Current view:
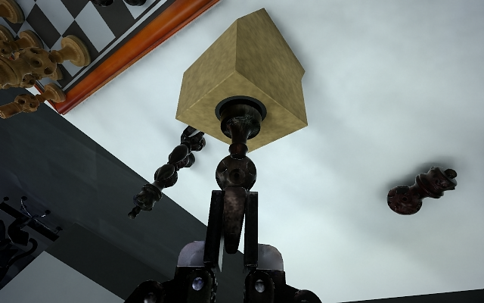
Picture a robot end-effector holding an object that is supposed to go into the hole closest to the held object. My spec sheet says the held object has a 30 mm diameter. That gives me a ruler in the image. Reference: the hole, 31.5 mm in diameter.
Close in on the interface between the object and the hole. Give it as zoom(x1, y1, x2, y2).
zoom(130, 50, 370, 290)
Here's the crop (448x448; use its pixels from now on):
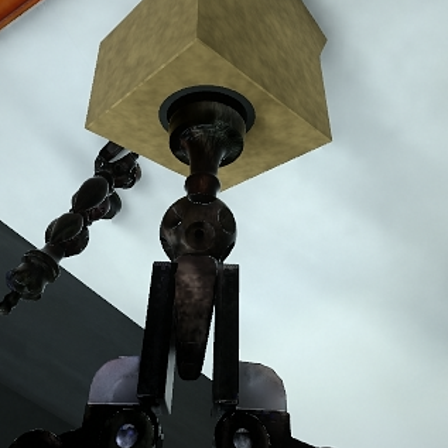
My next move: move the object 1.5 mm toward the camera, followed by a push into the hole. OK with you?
Not yet. Tilt the object's back end 8.0° away from the camera, pivoting on its leading end. Then make that move, and slide it straight in.
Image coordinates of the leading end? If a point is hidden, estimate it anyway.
(207, 128)
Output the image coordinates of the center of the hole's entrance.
(206, 118)
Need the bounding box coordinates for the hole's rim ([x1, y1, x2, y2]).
[166, 91, 247, 141]
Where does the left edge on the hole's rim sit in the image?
(166, 117)
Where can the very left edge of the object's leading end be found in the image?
(168, 127)
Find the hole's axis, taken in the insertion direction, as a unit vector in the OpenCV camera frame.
[0.01, -0.88, 0.48]
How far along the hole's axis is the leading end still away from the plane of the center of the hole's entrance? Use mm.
3.8 mm
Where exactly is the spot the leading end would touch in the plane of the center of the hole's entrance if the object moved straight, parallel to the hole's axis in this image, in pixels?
(207, 120)
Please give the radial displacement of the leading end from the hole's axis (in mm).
1.5 mm
